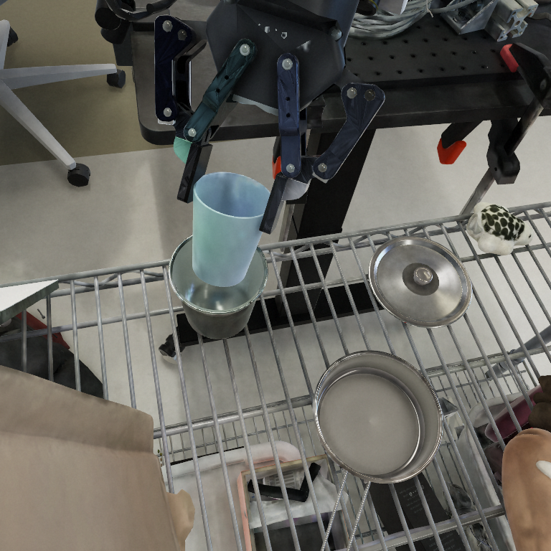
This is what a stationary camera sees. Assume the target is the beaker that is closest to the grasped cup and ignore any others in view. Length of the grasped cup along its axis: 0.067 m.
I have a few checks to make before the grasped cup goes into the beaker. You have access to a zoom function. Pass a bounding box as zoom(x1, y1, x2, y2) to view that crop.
zoom(130, 160, 350, 380)
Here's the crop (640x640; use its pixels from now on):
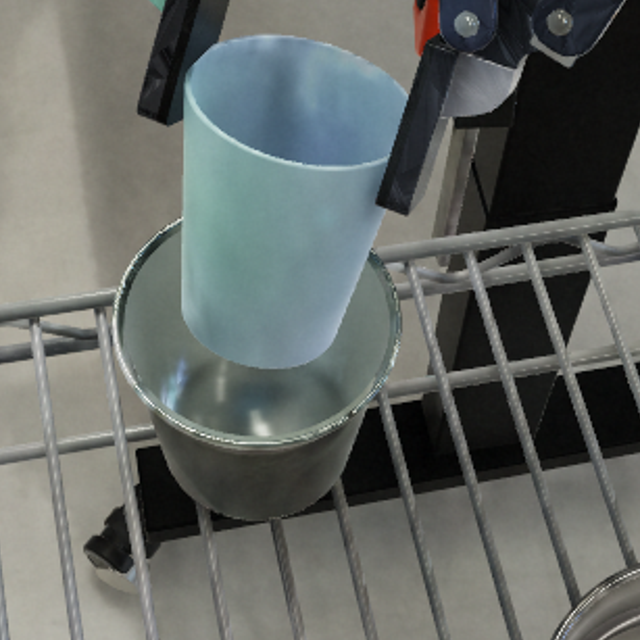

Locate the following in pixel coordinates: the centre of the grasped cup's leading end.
(259, 317)

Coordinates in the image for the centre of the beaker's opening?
(258, 316)

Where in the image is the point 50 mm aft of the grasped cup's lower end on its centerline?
(292, 156)

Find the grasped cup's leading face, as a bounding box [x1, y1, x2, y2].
[180, 267, 335, 371]

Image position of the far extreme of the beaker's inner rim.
(259, 202)

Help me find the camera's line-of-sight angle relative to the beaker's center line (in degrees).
31.0°

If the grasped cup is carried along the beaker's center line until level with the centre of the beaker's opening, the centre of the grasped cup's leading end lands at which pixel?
(259, 332)

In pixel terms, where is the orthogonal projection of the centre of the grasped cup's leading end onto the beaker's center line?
(258, 301)

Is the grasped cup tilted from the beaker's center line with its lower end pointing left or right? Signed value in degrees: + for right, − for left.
-8.5

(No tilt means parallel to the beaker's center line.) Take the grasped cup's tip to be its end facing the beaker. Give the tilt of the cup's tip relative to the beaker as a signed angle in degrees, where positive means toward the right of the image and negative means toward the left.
-8.5°

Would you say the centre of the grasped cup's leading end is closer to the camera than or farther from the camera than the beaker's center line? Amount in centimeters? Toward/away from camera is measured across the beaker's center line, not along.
Closer, 0.49 cm

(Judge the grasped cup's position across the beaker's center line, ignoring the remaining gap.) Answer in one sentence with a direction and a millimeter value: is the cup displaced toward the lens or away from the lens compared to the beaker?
It is displaced 4.9 mm toward the lens.

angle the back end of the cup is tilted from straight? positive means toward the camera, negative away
-18.0°

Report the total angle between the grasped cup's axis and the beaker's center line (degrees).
19.9°
